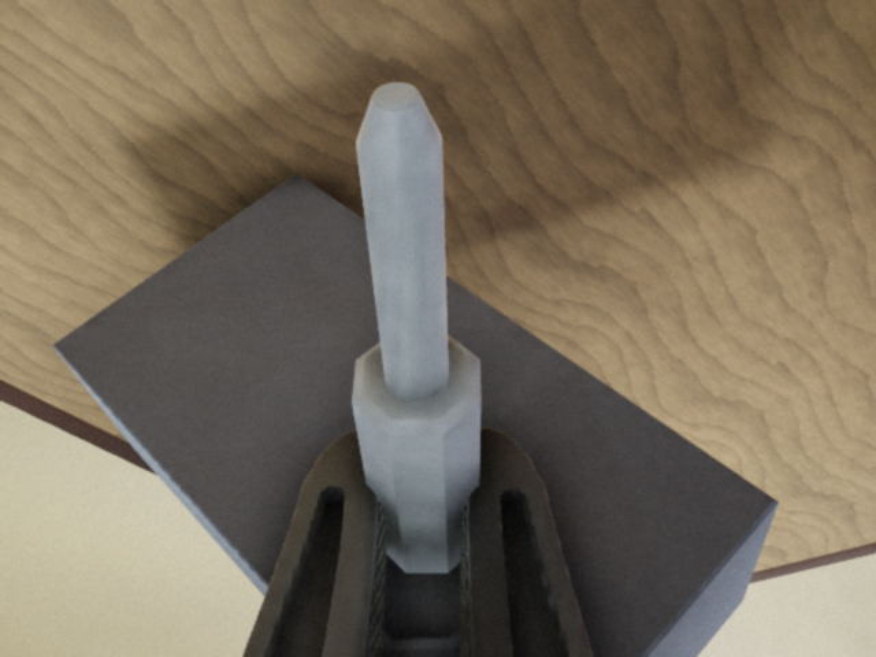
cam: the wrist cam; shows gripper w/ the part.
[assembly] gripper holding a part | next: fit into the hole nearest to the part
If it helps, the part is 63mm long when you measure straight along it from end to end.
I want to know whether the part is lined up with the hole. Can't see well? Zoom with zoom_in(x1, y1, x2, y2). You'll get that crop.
zoom_in(210, 147, 720, 657)
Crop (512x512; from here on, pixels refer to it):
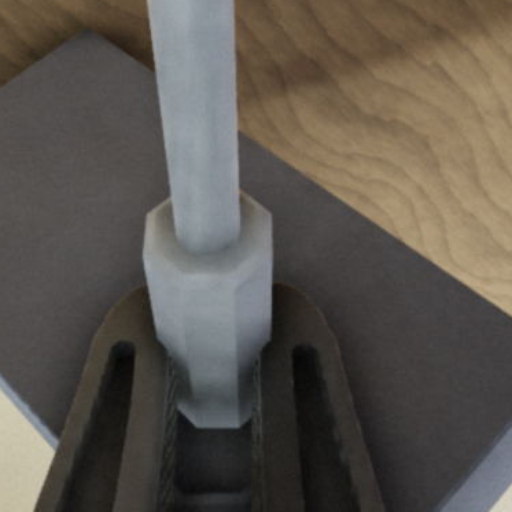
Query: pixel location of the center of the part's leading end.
(219, 384)
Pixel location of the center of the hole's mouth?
(213, 426)
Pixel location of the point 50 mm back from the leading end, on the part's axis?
(197, 88)
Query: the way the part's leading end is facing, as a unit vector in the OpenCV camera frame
[0.03, 0.63, 0.77]
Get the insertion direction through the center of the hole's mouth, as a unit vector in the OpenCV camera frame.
[0.13, 0.62, 0.78]
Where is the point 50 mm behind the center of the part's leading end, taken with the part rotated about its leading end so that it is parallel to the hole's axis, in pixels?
(126, 100)
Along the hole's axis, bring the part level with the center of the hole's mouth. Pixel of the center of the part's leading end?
(225, 402)
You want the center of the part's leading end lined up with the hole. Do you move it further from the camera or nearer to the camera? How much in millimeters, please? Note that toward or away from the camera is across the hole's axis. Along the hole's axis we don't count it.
Nearer, 2 mm
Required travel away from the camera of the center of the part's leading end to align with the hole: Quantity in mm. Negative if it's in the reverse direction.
-2
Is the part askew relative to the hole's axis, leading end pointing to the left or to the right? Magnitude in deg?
Left, 6°
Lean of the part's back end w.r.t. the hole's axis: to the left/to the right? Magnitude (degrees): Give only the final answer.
Right, 6°
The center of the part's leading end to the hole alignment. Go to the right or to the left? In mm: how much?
Left, 2 mm
